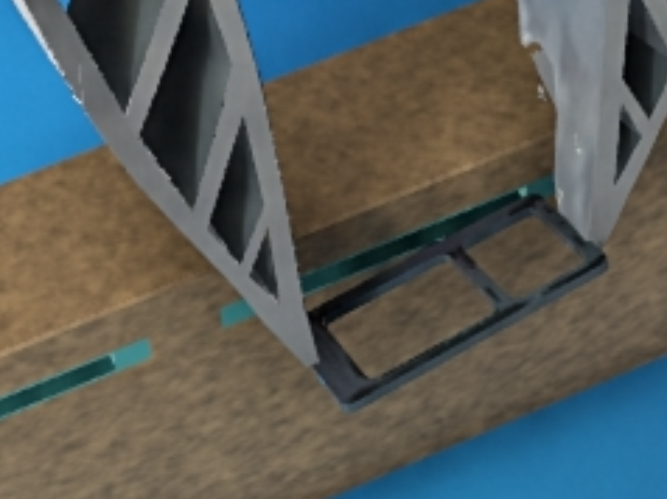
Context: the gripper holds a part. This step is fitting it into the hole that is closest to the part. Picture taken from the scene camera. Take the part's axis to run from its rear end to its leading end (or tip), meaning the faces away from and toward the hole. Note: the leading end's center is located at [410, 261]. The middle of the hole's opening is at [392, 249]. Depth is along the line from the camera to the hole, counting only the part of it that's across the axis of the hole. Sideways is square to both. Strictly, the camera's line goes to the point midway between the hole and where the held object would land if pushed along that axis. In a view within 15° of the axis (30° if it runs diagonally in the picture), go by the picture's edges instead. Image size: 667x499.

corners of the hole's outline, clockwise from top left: [255, 296], [526, 186], [526, 203], [257, 312]
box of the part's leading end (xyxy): [281, 189, 537, 333]
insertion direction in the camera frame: [-0.37, -0.66, 0.65]
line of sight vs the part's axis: 46°
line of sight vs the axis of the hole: 54°
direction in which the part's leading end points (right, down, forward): [-0.35, -0.54, 0.77]
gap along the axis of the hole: 4 mm
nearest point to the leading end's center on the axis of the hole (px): [411, 277]
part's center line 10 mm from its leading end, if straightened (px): [456, 328]
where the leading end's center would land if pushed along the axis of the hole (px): [391, 233]
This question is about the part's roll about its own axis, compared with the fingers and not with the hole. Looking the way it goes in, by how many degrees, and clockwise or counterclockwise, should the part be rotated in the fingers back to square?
It should be rotated 9° clockwise back to square.
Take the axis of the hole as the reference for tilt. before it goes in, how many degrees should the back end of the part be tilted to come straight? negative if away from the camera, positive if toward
-9°
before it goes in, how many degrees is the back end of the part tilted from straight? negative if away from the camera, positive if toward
+9°
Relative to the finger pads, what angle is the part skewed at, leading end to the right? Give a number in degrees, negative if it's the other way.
-2
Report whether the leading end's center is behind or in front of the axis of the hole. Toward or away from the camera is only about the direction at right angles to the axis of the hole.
in front
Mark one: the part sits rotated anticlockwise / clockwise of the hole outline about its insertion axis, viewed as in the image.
anticlockwise
